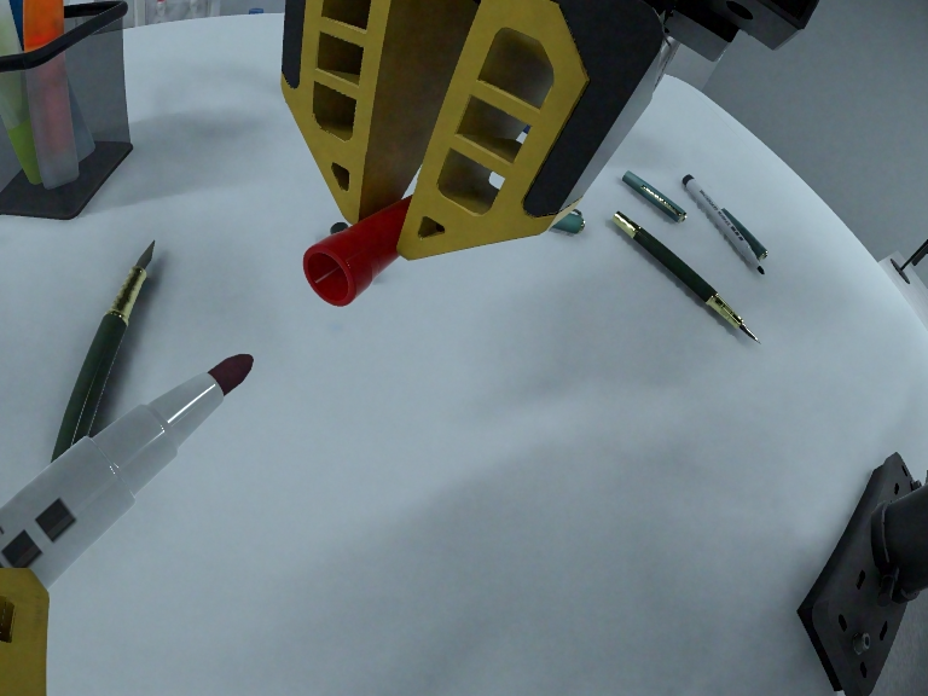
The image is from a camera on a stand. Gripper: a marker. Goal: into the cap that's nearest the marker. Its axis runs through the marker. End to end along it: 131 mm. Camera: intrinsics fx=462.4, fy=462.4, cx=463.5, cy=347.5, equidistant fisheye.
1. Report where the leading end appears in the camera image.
(251,357)
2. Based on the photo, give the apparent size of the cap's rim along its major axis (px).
53
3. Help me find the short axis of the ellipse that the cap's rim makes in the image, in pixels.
31
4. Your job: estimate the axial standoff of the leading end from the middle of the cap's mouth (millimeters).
24.6
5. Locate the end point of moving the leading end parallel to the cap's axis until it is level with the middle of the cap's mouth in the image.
(345,282)
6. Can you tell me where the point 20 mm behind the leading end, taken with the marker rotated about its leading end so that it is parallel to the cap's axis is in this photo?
(160,438)
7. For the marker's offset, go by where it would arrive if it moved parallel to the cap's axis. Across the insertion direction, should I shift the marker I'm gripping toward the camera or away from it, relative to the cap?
I should shift it away from the camera.
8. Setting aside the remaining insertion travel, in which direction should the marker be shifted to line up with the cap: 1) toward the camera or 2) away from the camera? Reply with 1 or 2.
2
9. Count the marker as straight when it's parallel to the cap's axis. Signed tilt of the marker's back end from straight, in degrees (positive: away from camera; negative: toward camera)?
-5°
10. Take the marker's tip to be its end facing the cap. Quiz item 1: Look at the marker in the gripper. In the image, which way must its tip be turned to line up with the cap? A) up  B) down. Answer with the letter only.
A
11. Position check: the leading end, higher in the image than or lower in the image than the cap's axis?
lower
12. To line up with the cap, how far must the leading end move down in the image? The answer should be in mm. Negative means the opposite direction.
-2.9
